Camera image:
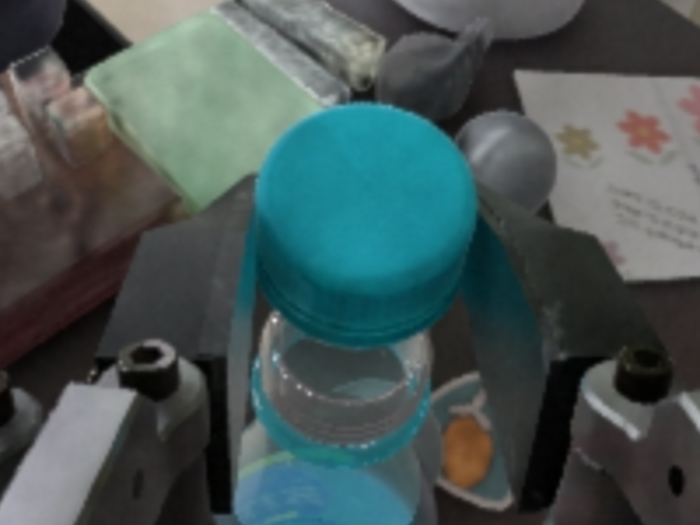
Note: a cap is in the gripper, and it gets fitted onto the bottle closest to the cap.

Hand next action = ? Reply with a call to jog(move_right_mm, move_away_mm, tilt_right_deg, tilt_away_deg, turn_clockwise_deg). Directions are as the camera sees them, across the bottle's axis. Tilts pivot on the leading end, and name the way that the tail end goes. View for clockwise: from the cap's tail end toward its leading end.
jog(0.5, -11.1, 0, 9, 0)
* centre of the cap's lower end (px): (359, 248)
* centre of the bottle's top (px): (349, 337)
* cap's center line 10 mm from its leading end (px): (364, 215)
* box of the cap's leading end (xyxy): [251, 157, 465, 350]
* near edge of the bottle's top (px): (337, 410)
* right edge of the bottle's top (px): (430, 349)
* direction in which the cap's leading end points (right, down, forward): [0.02, 0.50, 0.86]
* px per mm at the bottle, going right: 6.7
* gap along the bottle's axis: 7.4 mm
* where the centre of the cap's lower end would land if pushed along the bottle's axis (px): (355, 275)
